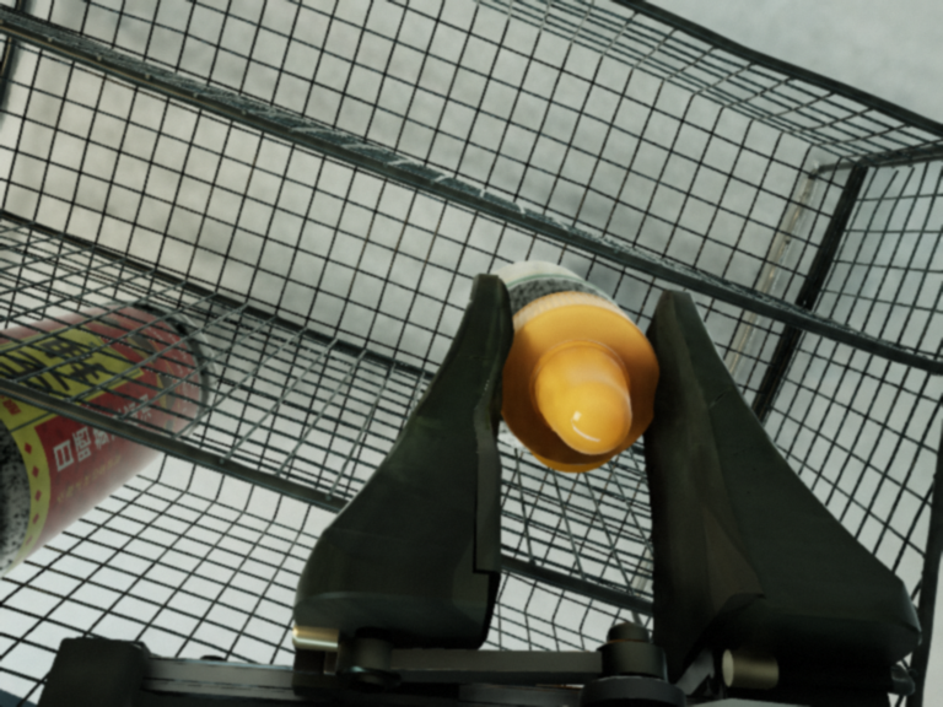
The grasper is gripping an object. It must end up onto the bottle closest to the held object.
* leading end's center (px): [569, 367]
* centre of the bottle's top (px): [574, 420]
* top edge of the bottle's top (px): [576, 366]
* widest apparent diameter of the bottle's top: 110 px
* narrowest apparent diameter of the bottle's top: 104 px
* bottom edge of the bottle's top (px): [573, 473]
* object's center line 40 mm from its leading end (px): [592, 414]
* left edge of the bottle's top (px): [519, 420]
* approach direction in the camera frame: [0.00, -0.17, 0.99]
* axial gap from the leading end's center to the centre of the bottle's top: 20.3 mm

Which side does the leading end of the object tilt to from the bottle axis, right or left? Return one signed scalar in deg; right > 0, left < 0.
1

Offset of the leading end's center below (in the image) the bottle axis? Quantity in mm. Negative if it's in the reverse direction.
-16.4
